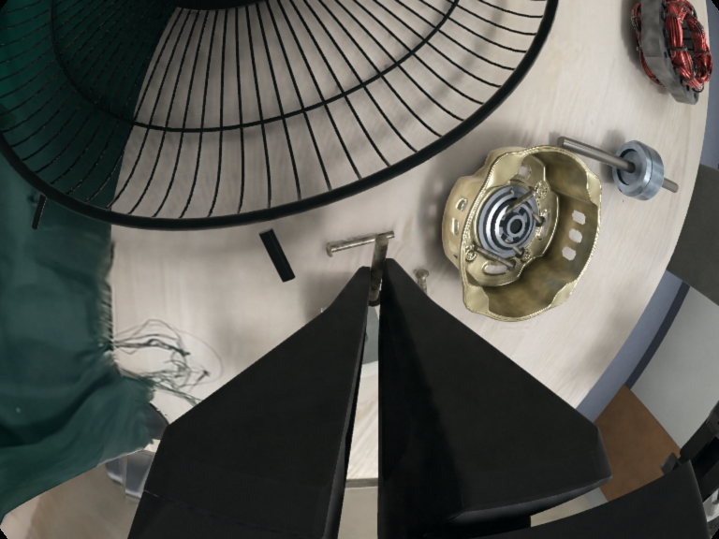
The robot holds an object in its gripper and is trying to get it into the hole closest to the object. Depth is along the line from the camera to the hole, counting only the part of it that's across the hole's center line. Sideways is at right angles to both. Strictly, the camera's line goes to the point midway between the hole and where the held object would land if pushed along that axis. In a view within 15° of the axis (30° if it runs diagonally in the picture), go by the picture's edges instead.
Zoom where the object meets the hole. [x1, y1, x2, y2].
[300, 230, 450, 380]
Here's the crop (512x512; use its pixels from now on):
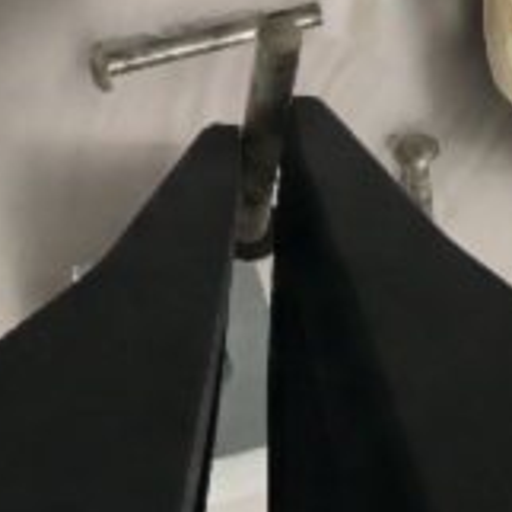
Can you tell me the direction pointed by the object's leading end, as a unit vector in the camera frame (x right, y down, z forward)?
[-0.05, 0.57, 0.82]
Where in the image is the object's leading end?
[245, 239]
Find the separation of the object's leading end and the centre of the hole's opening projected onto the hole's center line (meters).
0.0319
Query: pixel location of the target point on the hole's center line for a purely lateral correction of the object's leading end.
[245, 266]
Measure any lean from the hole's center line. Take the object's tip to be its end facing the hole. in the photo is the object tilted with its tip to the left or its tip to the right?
right
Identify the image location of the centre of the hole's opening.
[192, 368]
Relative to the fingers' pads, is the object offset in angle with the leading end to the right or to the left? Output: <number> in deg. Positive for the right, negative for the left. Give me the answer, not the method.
-1
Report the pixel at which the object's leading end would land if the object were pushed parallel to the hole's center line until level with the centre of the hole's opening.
[192, 345]
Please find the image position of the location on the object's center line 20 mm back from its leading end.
[264, 127]
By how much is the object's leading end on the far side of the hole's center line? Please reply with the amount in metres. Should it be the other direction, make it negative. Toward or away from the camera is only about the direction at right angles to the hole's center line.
+0.0028
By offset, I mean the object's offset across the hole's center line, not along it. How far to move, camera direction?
2.8 mm toward the camera.
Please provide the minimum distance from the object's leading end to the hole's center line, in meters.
0.0031
